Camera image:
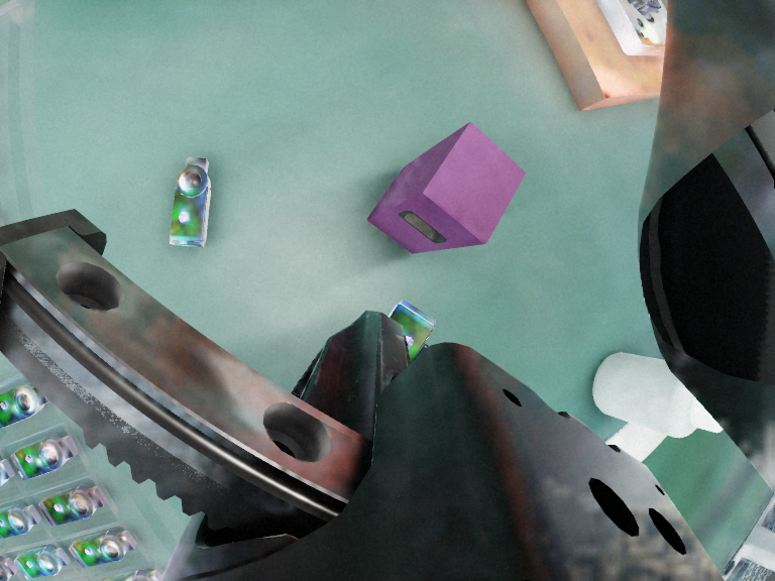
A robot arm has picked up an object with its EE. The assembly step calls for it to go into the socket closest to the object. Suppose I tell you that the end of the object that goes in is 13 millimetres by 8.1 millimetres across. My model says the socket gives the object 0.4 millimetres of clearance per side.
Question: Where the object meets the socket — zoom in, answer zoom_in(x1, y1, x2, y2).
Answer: zoom_in(380, 180, 560, 360)
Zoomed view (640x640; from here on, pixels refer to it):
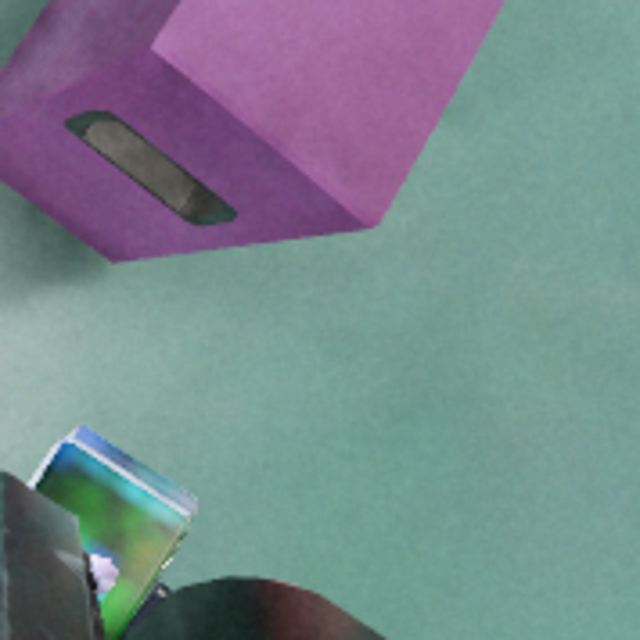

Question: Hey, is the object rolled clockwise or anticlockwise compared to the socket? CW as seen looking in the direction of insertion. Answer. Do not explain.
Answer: anticlockwise

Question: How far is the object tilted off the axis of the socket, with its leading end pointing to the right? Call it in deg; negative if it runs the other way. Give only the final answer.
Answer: 1

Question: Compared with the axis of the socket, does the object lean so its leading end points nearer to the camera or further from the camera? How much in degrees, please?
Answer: 0 degrees

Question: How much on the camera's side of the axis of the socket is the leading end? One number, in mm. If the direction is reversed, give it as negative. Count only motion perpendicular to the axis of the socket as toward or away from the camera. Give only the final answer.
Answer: 4

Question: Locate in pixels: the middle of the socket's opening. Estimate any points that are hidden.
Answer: (151, 169)

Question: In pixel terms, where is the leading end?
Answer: (134, 466)

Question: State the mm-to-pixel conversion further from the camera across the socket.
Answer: 3.7

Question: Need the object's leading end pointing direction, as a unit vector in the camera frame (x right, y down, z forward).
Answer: [0.54, -0.83, 0.15]

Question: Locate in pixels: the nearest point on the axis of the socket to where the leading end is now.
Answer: (6, 393)

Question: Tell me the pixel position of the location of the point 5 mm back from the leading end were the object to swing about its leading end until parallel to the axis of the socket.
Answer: (102, 517)

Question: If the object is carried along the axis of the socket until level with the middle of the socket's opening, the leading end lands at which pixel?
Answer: (277, 232)
